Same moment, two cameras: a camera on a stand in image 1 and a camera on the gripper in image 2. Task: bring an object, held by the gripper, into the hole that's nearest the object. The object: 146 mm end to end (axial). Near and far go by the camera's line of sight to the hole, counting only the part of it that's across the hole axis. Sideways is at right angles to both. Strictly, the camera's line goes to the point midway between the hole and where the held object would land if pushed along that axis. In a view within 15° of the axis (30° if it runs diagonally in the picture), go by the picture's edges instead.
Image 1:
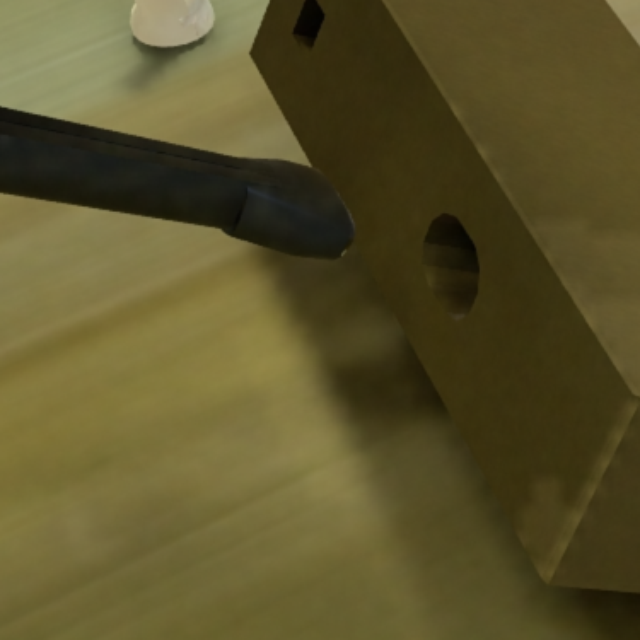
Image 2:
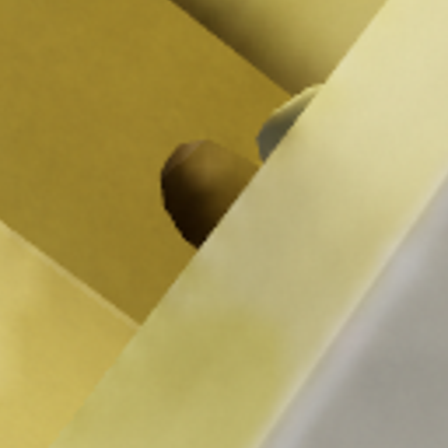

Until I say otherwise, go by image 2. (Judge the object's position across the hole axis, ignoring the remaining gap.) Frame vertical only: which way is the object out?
Toward the bottom
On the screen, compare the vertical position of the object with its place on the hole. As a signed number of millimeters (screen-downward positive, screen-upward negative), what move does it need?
-2 mm
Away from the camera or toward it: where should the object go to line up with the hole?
Away from it
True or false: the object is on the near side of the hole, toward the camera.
True
